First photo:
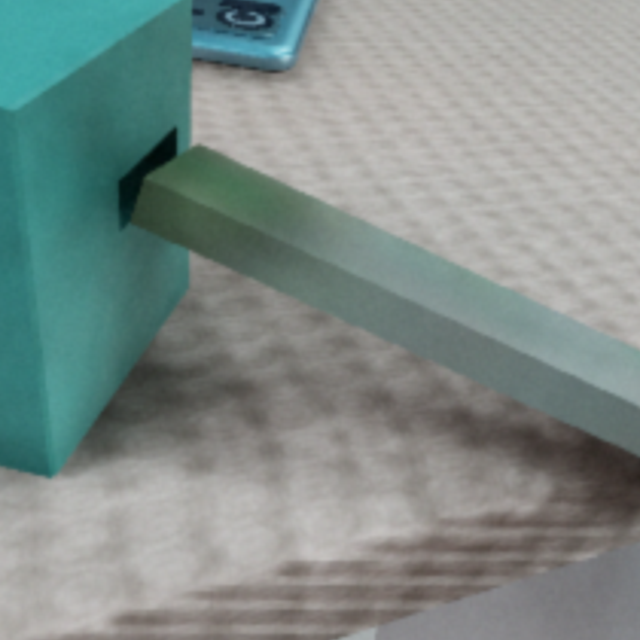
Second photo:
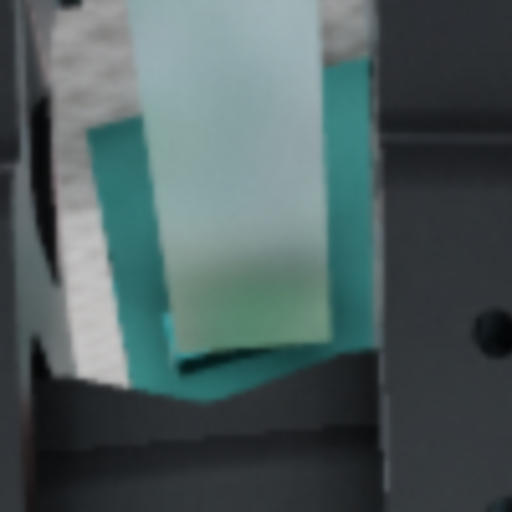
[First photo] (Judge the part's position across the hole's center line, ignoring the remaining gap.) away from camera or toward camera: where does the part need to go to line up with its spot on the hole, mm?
away from camera, 1.1 mm
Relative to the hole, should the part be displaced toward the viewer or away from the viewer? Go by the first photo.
Away from the viewer
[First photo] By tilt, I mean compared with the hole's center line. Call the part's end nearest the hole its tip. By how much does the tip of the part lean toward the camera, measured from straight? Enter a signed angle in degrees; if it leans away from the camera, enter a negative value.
5.1°
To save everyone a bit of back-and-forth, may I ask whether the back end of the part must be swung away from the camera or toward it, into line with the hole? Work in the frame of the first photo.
Toward
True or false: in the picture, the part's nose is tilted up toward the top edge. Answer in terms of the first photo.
True
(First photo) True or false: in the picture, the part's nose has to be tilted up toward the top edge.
False
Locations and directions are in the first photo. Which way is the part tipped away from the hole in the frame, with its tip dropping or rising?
rising
